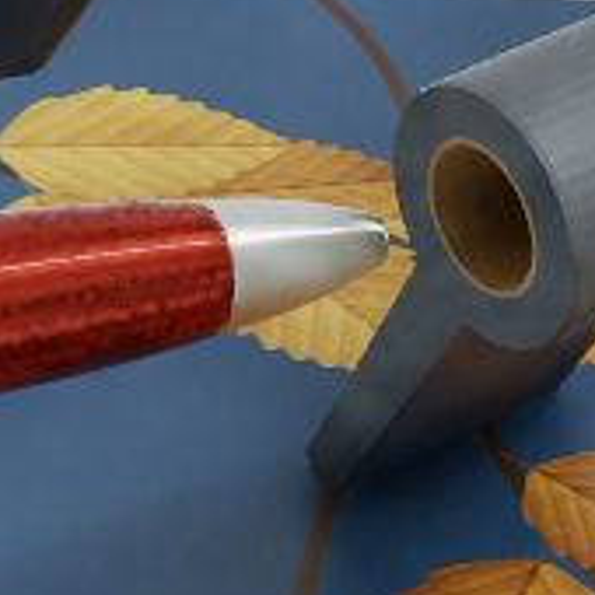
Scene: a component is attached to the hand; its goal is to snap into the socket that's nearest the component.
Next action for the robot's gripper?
Swing the component's tail end 12.0° toward the bottom of the picture, pivoting on its leading end. Shift the component 1.7 mm toward the bottom of the picture and 2.0 mm to the far side. Then guide it straight in.
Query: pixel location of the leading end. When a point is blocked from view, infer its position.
[378, 238]
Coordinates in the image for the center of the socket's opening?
[481, 218]
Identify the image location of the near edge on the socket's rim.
[521, 200]
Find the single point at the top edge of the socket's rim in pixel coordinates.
[450, 146]
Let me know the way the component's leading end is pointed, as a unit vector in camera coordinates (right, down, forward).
[0.87, -0.16, 0.47]
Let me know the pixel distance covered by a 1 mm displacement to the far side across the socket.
7.2
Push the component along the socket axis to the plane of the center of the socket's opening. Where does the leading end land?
[486, 191]
